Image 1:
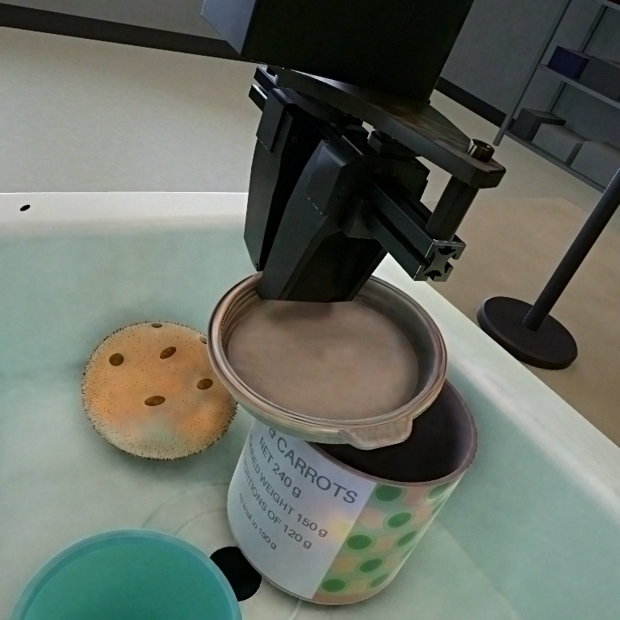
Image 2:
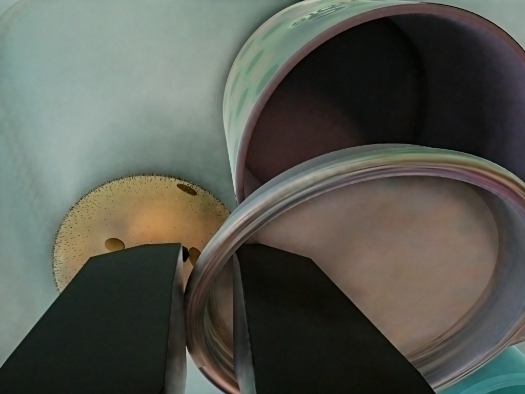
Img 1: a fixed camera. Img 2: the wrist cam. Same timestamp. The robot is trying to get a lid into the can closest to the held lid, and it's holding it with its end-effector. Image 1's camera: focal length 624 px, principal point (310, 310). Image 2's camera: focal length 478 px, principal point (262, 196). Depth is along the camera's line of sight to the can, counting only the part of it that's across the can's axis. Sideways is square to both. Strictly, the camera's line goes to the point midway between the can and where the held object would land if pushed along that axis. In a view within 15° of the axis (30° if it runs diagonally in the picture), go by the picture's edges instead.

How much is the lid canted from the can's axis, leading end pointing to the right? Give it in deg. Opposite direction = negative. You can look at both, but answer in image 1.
7.9
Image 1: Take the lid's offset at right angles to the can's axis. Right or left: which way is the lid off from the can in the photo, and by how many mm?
Left, 18.2 mm
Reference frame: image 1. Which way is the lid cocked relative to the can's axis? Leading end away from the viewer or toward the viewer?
Away
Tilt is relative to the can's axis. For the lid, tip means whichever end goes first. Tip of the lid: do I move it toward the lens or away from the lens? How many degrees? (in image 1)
Toward the lens, 9.3°
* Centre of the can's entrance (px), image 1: (376, 398)
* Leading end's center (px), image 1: (324, 359)
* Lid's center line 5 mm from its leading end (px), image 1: (326, 346)
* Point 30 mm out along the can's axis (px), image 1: (417, 317)
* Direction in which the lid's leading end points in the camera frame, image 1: [-0.12, 0.75, 0.64]
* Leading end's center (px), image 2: (356, 278)
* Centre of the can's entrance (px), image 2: (396, 177)
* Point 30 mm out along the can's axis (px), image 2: (478, 256)
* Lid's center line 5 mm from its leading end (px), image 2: (364, 298)
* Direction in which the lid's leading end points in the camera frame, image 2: [-0.12, -0.58, 0.80]
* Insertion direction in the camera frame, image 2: [-0.11, -0.40, 0.91]
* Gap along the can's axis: 8.8 mm
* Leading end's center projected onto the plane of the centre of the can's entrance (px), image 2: (344, 254)
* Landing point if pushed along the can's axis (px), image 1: (314, 381)
